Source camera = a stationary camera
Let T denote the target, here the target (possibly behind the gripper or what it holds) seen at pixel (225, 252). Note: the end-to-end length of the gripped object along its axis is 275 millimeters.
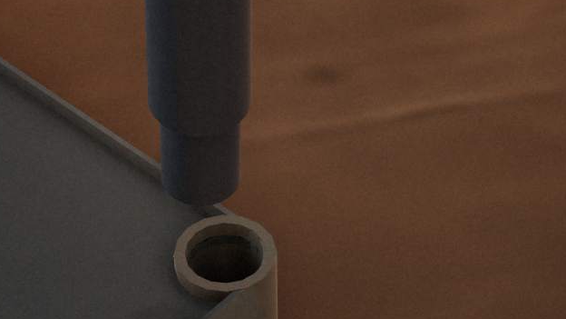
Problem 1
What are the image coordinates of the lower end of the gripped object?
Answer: (201, 175)
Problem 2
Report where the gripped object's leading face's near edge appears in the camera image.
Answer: (202, 206)
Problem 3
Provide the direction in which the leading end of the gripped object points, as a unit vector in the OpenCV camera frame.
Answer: [0.02, 0.69, 0.73]
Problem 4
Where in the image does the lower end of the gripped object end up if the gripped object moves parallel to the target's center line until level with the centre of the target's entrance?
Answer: (204, 262)
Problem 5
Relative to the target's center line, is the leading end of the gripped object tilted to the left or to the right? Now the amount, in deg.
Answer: 1° left
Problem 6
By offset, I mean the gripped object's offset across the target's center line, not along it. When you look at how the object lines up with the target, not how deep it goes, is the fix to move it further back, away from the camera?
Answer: Yes
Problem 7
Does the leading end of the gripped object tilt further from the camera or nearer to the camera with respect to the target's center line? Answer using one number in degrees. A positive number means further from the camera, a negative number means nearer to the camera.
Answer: 2
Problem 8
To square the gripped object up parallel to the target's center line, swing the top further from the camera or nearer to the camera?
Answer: Further
